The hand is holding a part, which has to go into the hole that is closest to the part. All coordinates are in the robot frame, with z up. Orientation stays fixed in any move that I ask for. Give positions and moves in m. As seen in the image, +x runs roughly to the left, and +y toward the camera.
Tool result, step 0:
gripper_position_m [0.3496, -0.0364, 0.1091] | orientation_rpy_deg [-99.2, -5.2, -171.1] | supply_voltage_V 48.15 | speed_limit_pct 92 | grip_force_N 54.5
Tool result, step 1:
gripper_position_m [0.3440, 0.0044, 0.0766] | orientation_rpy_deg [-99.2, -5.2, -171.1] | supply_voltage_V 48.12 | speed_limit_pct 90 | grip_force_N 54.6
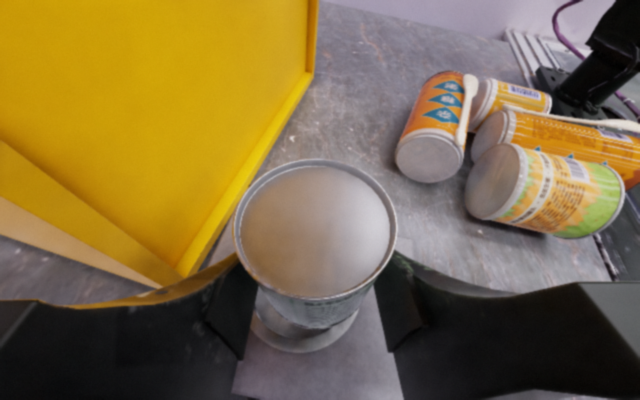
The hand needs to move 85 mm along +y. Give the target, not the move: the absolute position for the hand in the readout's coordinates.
[0.3440, 0.0894, 0.0766]
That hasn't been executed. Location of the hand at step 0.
[0.3496, -0.0364, 0.1091]
